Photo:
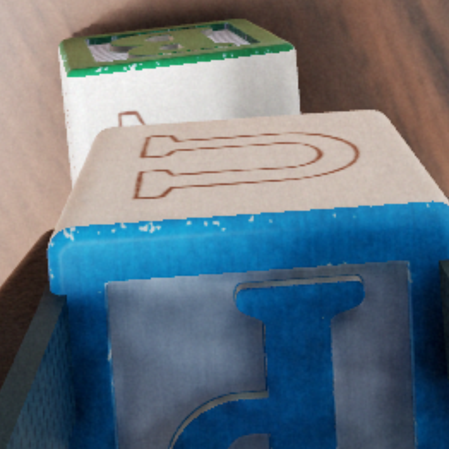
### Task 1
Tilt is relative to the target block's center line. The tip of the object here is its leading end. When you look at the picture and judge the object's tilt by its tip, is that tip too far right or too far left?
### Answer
The tip is too far right.
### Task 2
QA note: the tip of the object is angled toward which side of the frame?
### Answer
Right
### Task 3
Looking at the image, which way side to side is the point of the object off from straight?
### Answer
Right
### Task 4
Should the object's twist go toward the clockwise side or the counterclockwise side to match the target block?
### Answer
counterclockwise
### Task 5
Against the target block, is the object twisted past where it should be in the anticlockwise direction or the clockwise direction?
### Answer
clockwise
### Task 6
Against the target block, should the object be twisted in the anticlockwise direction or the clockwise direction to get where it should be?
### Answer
anticlockwise
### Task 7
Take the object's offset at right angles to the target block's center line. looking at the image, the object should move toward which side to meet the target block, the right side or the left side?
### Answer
the left side
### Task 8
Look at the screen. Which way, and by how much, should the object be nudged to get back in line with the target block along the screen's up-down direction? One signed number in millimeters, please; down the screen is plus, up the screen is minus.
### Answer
-1.8 mm
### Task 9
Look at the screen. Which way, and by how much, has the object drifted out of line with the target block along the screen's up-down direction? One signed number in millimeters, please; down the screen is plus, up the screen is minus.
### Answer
+1.8 mm
